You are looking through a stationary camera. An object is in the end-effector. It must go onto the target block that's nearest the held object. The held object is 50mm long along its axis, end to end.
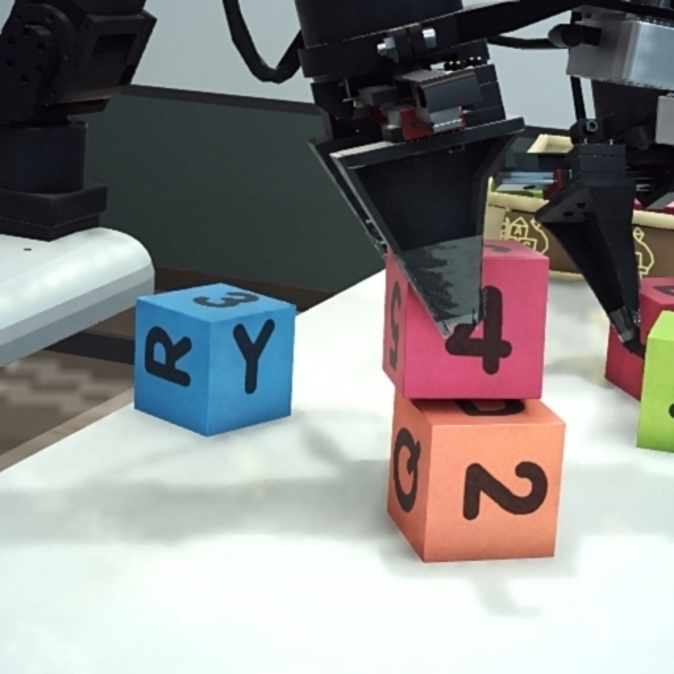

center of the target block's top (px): x=478, y=402
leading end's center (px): x=459, y=384
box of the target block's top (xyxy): [393, 380, 567, 426]
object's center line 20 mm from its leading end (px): x=461, y=330
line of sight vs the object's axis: 78 degrees
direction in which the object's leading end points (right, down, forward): [-0.03, 0.98, 0.18]
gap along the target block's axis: 4 mm
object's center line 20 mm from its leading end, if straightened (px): x=463, y=331
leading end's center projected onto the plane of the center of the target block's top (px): x=458, y=394
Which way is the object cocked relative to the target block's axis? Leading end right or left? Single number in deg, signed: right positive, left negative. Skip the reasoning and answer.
+2
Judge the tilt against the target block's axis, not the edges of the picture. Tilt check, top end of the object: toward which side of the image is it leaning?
Left
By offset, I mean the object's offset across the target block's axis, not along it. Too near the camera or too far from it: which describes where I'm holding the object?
Too far from it.
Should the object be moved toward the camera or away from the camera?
toward the camera
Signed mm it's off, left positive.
7 mm
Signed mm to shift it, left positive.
-7 mm
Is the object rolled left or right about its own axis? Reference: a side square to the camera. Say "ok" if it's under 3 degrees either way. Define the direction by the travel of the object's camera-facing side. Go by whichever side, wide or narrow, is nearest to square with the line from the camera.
right
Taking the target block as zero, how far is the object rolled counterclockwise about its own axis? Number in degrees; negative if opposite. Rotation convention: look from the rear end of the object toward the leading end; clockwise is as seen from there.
-6
